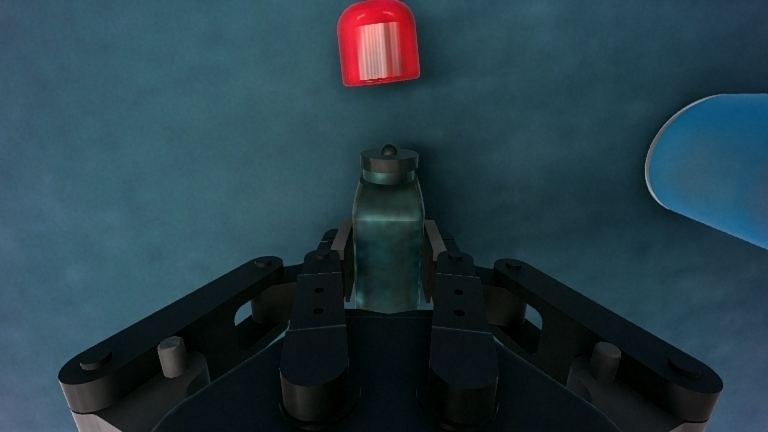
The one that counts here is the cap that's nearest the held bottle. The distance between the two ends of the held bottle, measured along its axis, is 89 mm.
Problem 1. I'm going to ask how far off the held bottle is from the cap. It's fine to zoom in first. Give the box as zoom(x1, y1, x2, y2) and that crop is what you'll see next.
zoom(260, 0, 590, 330)
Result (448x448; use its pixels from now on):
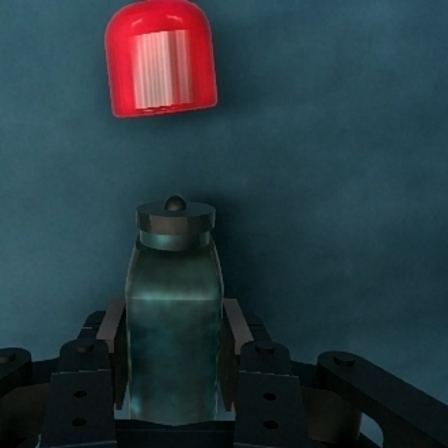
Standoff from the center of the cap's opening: 23.1 mm
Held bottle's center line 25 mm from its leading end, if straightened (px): (183, 274)
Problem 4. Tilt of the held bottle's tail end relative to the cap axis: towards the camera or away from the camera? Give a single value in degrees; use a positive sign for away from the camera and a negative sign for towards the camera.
-1
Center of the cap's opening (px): (165, 111)
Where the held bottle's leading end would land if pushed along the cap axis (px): (167, 111)
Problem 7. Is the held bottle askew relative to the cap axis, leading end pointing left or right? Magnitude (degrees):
7° right
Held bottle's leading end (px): (175, 195)
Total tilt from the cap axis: 7°
